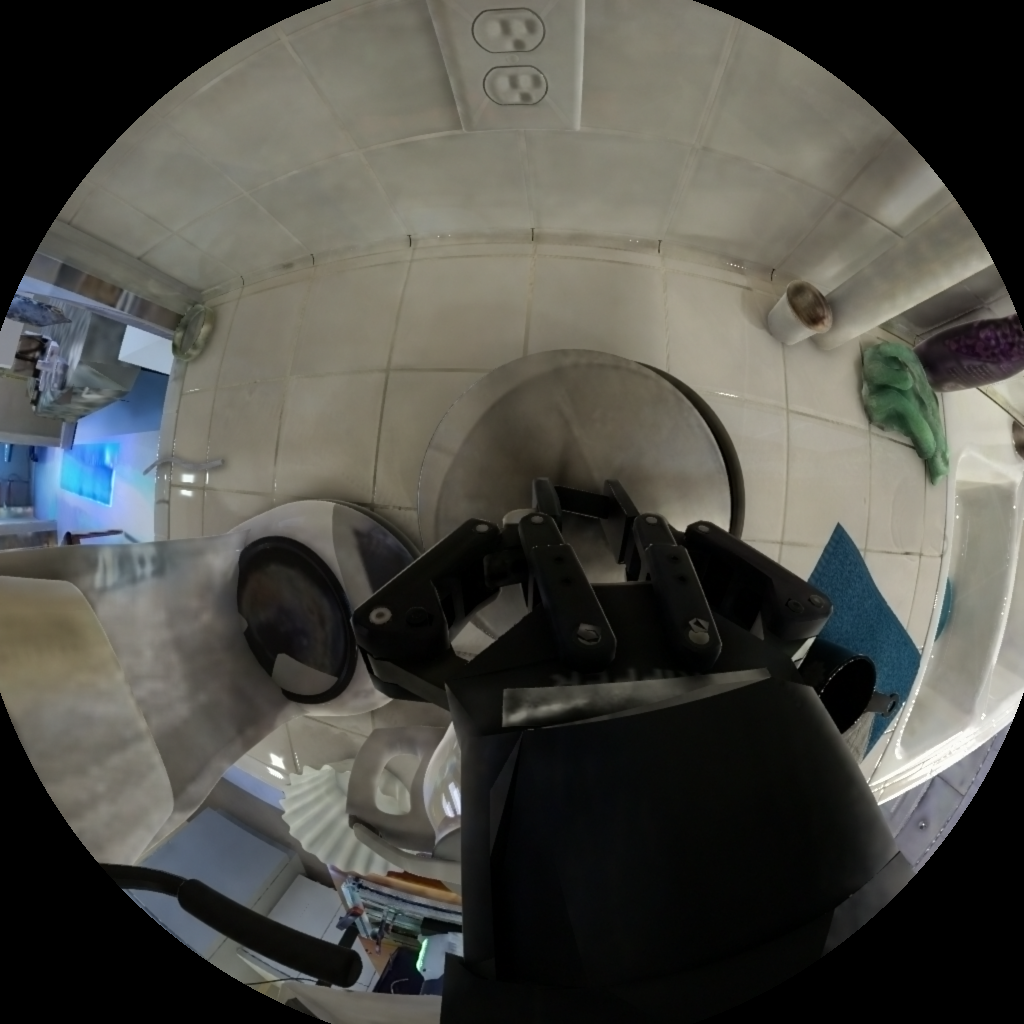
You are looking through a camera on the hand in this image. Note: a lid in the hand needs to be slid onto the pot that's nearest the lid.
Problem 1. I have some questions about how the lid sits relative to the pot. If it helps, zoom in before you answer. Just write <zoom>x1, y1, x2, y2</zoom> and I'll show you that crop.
<zoom>320, 230, 950, 860</zoom>
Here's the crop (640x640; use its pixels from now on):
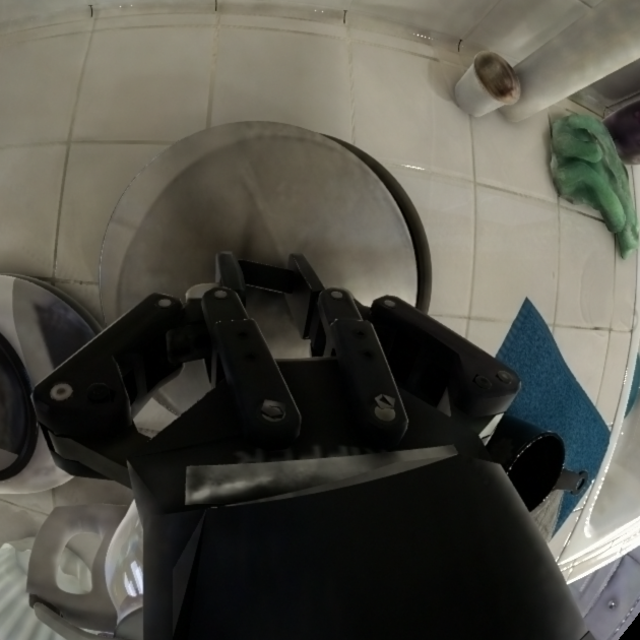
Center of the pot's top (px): [297, 277]
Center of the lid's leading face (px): [260, 279]
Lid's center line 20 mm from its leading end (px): [262, 278]
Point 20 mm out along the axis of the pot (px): [304, 277]
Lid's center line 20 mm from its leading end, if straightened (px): [263, 279]
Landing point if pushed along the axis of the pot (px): [259, 278]
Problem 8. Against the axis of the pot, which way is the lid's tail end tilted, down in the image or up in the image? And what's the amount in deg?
2° up
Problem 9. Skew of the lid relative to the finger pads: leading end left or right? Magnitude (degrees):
7° right
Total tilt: 2°
